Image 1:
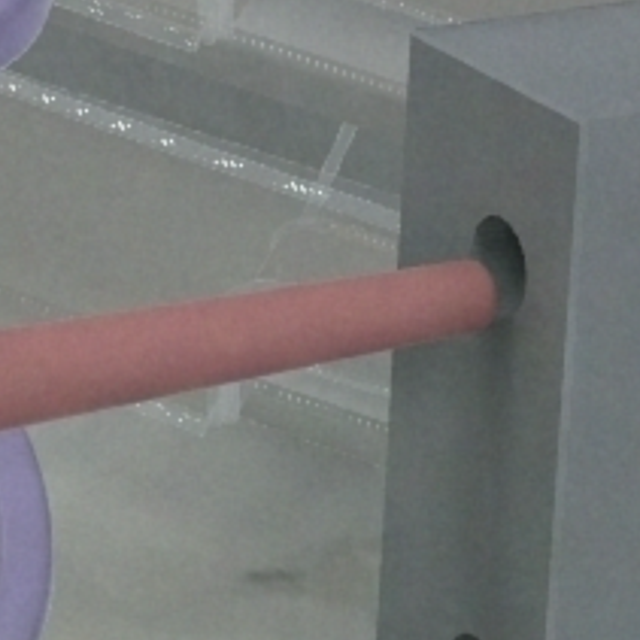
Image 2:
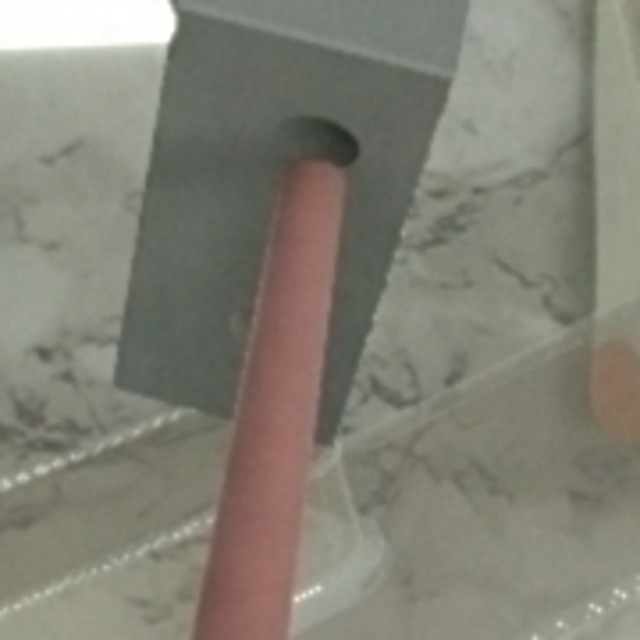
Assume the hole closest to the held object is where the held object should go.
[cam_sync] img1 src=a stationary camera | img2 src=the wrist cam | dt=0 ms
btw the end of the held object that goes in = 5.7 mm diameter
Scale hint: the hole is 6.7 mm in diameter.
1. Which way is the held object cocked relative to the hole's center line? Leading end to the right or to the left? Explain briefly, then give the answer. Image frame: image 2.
Leading end at (315, 169)
30 mm back along its center line: (251, 560)
If it were straight, that would be at (225, 555)
The difference has a component of 26.8 px to the right
At about 15.29 px/mm, that's 26.8 / 15.29 = 1.8 mm
Its back end leans asin(1.8 / 30) = 3° that way, so its leading end points to the left
Final answer: Left
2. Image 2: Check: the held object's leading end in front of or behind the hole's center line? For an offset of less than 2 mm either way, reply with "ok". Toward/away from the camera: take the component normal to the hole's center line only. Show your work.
Image 2: leading end at (315, 169), hole at (316, 142)
Image 1: leading end at (482, 293), hole at (498, 266)
Let g be the gap along the axis, d the offset away from image 2's camera, and s the offset to the right in image 2
s ≈ 0.3 mm
In image 2 it looks 2.0 mm out along the axis: 0.84 g + 0.55 d = 2.0
In image 1 it looks 1.5 mm across the axis (down is positive): 0.93 d + 0.37 s = 1.5
Solving: g = 1.4 mm, d = 1.5 mm
Final answer: ok
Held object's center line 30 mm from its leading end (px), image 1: (87, 363)
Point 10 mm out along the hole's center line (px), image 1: (365, 287)
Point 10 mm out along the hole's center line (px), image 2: (289, 258)
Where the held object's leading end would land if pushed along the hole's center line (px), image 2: (318, 154)
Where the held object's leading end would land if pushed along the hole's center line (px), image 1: (500, 290)
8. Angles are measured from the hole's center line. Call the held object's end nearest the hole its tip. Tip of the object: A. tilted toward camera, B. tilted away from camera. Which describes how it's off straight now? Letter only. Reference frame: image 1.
B
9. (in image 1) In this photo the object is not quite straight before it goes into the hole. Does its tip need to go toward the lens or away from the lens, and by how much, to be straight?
Toward the lens, 3°
